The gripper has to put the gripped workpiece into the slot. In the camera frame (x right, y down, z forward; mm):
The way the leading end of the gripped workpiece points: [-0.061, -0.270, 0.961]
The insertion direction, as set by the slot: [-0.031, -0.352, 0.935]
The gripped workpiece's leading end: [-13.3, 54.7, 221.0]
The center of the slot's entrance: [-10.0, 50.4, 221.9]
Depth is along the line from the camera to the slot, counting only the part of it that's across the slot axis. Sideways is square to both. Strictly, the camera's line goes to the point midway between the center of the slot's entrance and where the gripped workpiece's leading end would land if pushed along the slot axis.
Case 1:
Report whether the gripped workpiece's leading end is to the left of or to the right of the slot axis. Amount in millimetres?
3.1 mm left
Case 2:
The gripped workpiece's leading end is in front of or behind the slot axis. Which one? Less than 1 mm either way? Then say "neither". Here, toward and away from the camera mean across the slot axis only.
Behind
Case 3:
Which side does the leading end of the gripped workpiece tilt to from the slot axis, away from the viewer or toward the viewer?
Away
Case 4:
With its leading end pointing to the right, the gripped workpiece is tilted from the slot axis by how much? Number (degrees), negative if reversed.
-2
